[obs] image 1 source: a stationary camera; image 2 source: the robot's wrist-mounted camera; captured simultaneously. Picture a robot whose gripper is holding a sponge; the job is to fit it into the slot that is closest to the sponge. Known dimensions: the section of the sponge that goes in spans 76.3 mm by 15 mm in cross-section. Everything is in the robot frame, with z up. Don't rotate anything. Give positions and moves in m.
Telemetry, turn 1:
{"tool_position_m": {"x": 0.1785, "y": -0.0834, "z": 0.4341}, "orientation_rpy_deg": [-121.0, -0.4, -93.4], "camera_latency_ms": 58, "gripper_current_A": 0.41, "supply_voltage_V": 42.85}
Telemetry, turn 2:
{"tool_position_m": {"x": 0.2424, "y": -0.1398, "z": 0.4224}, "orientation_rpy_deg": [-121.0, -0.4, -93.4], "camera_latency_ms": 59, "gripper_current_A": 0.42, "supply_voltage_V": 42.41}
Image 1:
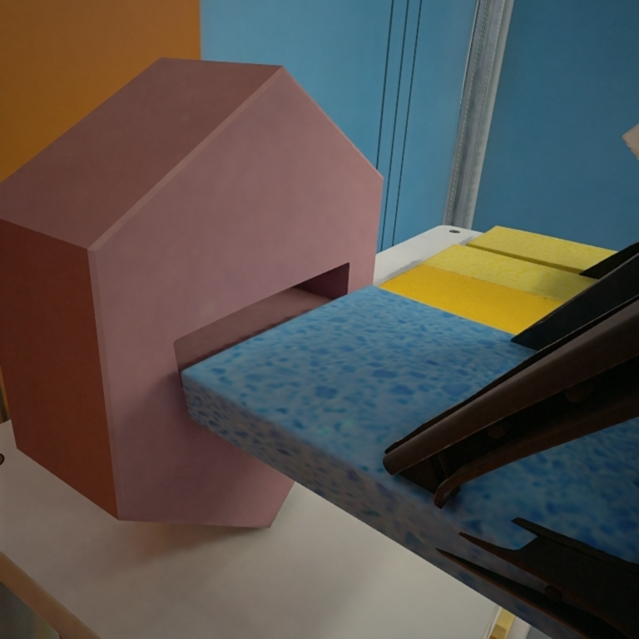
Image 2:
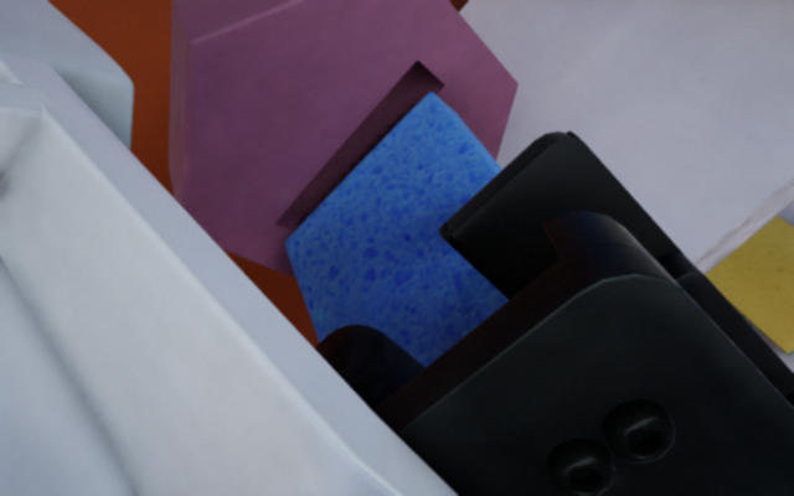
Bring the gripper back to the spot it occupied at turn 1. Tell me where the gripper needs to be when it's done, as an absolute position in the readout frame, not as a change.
{"x": 0.1785, "y": -0.0834, "z": 0.4341}
